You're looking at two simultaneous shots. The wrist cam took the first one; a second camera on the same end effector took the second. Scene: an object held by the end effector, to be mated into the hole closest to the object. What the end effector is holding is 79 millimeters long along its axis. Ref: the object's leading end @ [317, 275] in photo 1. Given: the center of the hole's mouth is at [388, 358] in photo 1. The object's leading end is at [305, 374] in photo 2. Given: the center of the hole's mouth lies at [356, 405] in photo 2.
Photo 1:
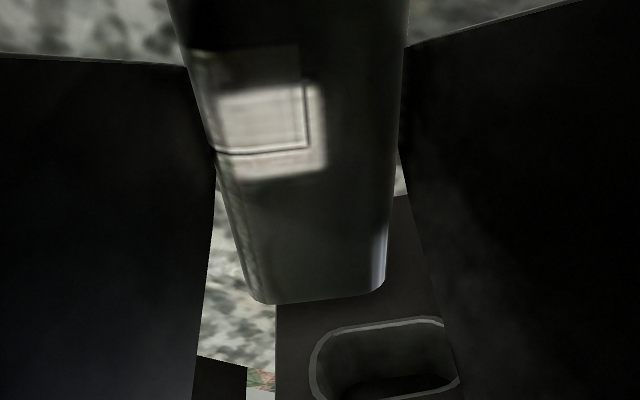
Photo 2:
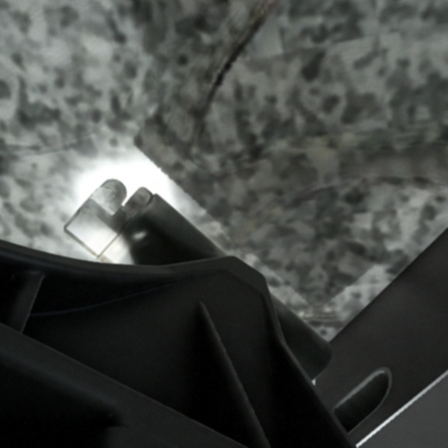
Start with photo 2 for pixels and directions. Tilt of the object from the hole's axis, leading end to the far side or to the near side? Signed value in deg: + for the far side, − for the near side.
+5

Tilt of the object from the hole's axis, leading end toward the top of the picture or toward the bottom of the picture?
Down

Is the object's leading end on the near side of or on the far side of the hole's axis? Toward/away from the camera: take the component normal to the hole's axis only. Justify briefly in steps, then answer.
Photo 2: leading end at [305, 374], hole at [356, 405]
Photo 1: leading end at [317, 275], hole at [388, 358]
Let g be the gap along the axis, d the offset away from photo 2's camera, and s the offset downward in photo 2
s ≈ 0.7 mm
In photo 2 it looks 16.4 mm out along the axis: 0.89 g + 0.45 d = 16.4
In photo 1 it looks -9.2 mm across the axis (right is positive): -0.58 d - 0.82 s = -9.2
Solving: g = 10.9 mm, d = 14.9 mm
=> Far side
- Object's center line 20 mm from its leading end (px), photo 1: [308, 191]
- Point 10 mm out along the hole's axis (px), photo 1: [382, 327]
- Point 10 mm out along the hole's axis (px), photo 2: [326, 386]
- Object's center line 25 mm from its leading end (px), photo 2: [241, 321]
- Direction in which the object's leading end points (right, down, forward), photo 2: [0.74, 0.65, 0.19]
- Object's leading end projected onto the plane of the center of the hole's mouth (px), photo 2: [334, 394]
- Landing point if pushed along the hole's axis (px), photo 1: [328, 308]

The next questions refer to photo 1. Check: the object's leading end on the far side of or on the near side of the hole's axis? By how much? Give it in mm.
12.8 mm to the far side
